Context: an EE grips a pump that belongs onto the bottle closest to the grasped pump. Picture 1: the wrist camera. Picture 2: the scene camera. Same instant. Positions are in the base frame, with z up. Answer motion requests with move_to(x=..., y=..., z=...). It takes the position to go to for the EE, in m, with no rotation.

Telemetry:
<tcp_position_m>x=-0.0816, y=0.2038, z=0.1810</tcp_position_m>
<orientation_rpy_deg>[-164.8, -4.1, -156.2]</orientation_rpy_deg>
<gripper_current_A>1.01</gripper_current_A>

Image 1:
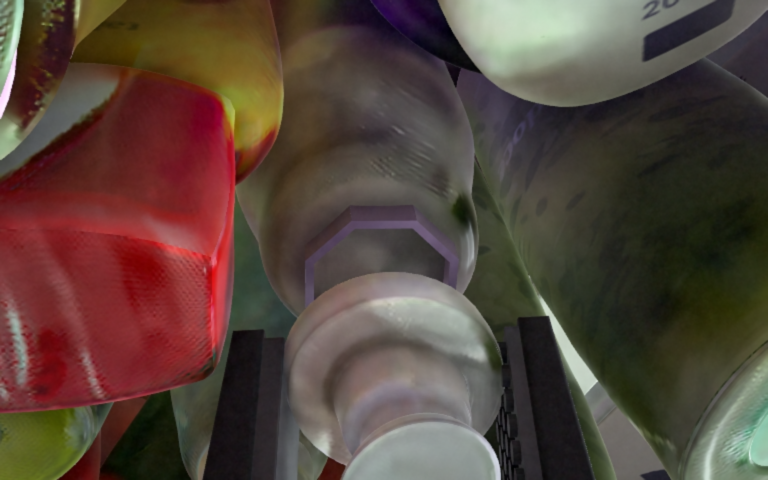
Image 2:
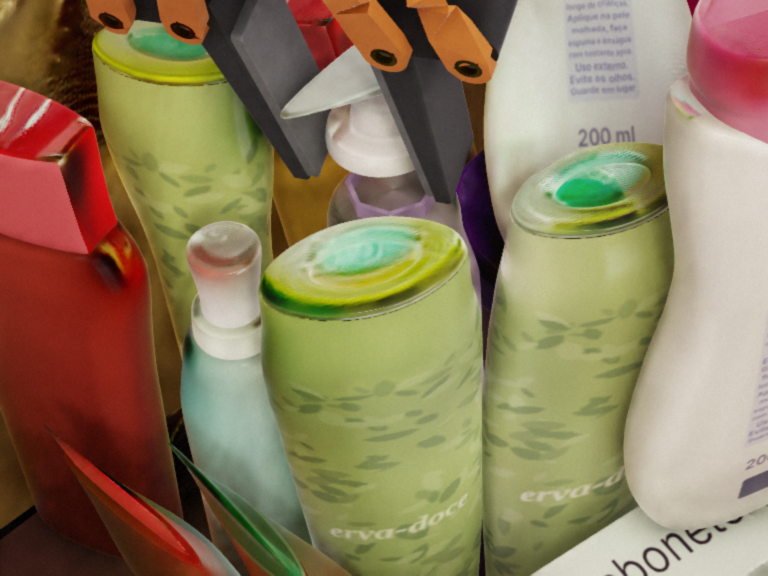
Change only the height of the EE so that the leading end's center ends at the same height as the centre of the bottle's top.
move_to(x=-0.0816, y=0.2038, z=0.1640)
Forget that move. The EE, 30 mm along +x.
move_to(x=-0.0516, y=0.2038, z=0.1810)
